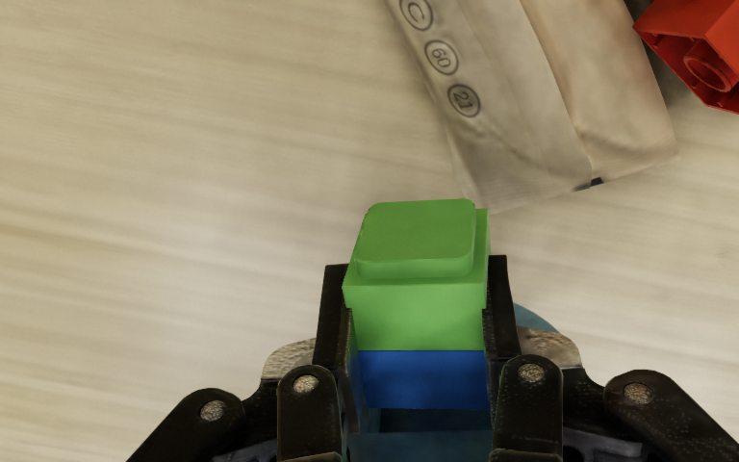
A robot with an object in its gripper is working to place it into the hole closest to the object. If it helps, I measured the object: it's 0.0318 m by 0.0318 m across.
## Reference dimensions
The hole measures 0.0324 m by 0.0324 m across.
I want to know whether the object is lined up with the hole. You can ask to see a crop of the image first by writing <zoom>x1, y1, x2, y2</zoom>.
<zoom>270, 92, 640, 462</zoom>
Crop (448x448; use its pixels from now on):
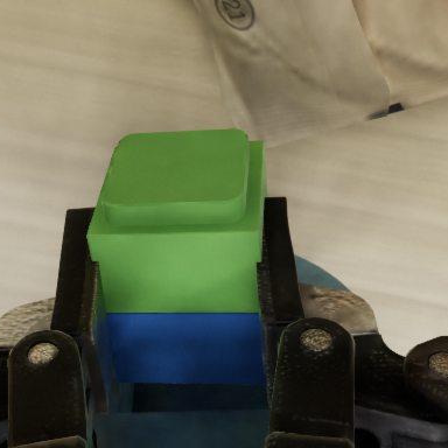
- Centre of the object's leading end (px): (199,330)
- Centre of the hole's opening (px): (195,352)
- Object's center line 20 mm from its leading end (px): (189,258)
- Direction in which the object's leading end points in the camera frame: [0.15, 0.84, 0.52]
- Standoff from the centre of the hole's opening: 4.9 mm
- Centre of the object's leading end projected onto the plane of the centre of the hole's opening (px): (201,346)

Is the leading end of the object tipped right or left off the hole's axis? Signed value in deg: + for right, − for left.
1

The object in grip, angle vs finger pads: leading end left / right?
Right

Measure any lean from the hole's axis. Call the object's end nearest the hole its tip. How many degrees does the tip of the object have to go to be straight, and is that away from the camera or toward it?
2°, away from the camera

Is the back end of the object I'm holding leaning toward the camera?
No.

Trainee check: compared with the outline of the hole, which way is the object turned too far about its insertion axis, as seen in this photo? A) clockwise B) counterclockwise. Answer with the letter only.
A

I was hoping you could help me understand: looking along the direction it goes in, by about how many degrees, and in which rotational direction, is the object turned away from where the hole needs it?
4° clockwise

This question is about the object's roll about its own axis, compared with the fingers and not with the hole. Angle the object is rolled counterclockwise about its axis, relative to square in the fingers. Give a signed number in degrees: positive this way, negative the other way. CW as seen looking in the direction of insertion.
-6

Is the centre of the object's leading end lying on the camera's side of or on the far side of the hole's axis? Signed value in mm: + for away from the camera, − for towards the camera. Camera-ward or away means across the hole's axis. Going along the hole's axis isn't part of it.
1.7

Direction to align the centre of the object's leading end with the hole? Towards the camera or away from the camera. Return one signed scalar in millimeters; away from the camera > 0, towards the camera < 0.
-1.7
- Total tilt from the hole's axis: 2°
